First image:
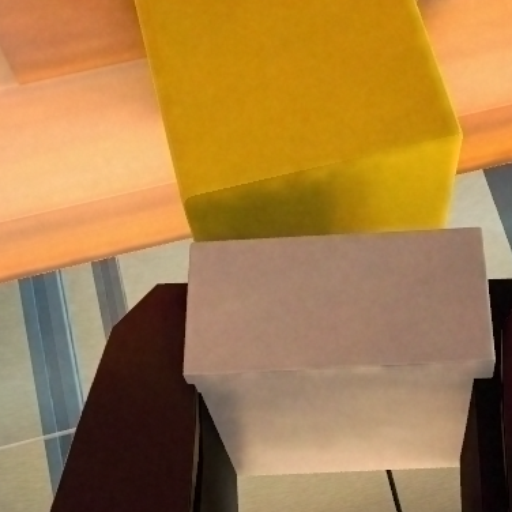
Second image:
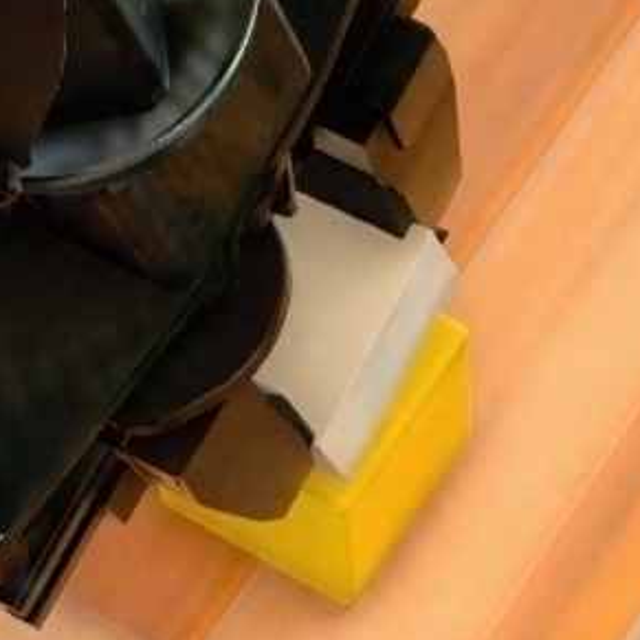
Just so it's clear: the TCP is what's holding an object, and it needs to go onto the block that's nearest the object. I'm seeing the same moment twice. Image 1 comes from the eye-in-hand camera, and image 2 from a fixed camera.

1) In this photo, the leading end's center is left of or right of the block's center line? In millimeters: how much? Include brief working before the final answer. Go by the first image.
Leading end at (344, 303), block at (328, 234)
Gap along the axis ≈ 8.6 mm
Pushed straight on, it lands at (325, 235)
Its miss has a component of 3.2 px left
Scale that way ≈ 8.84 px/mm
Offset = 3.2 / 8.84 = 0.4 mm
Answer: 0.4 mm left
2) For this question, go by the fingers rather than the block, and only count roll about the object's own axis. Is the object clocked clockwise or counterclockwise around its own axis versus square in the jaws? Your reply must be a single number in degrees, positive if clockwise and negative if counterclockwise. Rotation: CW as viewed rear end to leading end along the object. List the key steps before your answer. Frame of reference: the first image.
Across its leading end, its midline runs from (215, 309) to (476, 296)
Square in the fingers, that would run from (214, 308) to (475, 298)
So it's rolled about 2° counterclockwise
Answer: -2
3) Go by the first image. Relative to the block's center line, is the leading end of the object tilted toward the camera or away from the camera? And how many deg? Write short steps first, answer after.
If it were straight, the object would be seen about 68° from end-on
It's seen about 62° from end-on
Its rear end leans 68 - 62 = 6° toward the camera, so its leading end points away from the camera
Answer: 6° away
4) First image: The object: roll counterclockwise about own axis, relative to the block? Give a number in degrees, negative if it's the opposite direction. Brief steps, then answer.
Across its leading end, its midline runs from (215, 309) to (476, 296)
Matched to the block, that would run from (214, 306) to (475, 299)
So it's rolled about 3° counterclockwise
Answer: +3
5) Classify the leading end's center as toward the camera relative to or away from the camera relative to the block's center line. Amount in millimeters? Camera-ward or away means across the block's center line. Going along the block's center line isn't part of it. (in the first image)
0.0 mm
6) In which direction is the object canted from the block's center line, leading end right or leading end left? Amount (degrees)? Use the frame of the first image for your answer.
13° right
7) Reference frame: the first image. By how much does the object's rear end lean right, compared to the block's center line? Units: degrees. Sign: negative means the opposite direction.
-13
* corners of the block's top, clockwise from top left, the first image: (179, 202), (468, 134), (443, 260), (215, 315)
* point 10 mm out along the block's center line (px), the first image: (351, 313)
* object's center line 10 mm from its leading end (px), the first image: (346, 386)
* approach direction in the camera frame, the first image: [-0.26, -0.90, 0.36]
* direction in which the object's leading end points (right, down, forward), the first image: [-0.02, -0.89, 0.45]
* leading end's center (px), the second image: (300, 332)
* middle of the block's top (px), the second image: (305, 362)
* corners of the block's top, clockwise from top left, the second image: (269, 216), (473, 325), (343, 514), (136, 400)
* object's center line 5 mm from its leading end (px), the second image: (290, 318)
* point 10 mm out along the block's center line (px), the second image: (301, 323)
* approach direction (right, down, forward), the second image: [0.03, 0.45, 0.89]
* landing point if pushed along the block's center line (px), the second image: (304, 365)
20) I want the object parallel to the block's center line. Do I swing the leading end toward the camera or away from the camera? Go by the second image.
toward
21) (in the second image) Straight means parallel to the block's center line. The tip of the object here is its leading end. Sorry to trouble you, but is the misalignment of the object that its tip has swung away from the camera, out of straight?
Yes
